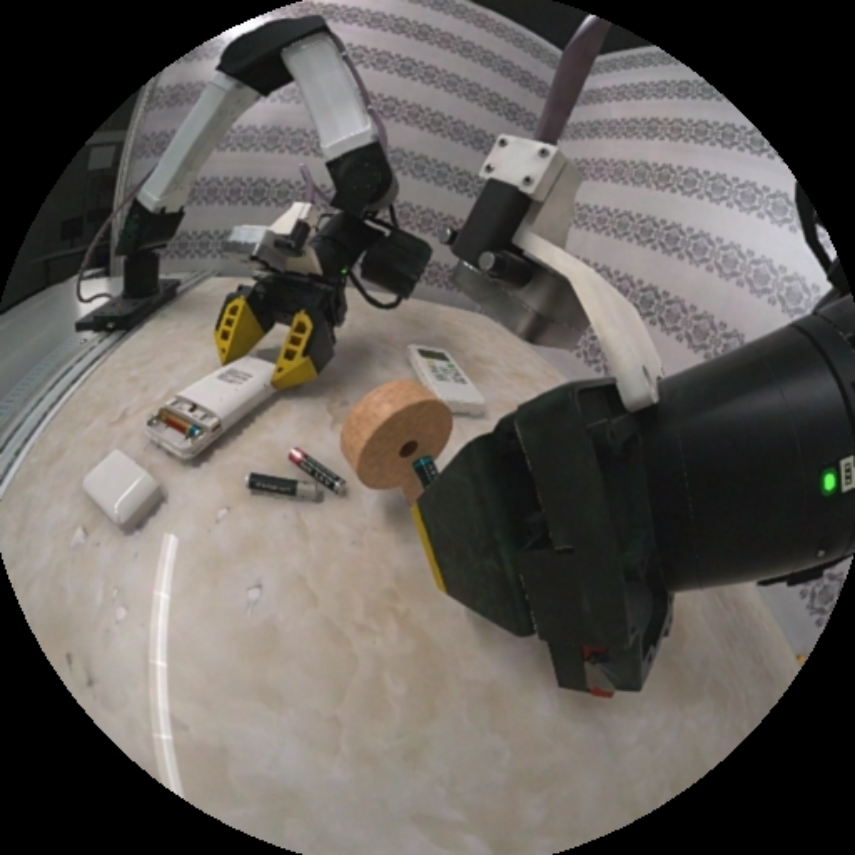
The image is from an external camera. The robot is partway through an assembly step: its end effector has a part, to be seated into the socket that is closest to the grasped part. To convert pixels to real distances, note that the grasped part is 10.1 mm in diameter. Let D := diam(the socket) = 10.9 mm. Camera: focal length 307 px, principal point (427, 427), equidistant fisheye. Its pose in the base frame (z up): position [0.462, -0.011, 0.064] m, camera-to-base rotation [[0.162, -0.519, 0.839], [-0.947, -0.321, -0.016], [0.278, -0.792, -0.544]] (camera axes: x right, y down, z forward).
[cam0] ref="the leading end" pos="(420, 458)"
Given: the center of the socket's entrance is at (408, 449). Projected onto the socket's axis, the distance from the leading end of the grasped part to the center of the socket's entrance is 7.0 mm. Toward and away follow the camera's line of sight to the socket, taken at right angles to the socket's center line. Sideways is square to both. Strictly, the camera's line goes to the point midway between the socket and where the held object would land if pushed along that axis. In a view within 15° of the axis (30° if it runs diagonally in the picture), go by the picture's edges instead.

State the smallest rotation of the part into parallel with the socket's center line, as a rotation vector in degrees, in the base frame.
[-19, 17, 0]
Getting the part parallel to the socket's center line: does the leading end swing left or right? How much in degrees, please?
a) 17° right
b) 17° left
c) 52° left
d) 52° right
b
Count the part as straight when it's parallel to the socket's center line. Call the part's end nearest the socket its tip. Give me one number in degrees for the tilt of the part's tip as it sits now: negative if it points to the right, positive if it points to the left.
-17°
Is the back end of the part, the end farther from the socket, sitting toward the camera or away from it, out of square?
Away from it
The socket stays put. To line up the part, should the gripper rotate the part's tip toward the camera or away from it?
Rotate the tip 19° away from the camera.
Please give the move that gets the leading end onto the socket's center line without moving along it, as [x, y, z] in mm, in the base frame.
[-1.9, 1.8, 1.0]
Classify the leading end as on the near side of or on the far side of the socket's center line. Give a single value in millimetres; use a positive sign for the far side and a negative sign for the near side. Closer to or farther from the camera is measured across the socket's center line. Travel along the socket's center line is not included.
3
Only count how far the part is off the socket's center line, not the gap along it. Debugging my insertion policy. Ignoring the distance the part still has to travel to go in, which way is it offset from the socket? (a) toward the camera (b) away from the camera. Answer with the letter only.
b
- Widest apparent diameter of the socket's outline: 23 px
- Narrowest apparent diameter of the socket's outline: 12 px
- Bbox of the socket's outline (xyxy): [399, 440, 418, 457]
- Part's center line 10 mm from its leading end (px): (429, 477)
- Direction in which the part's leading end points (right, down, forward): [-0.41, -0.87, 0.26]
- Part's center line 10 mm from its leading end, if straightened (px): (433, 472)
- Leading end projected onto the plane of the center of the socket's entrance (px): (412, 449)
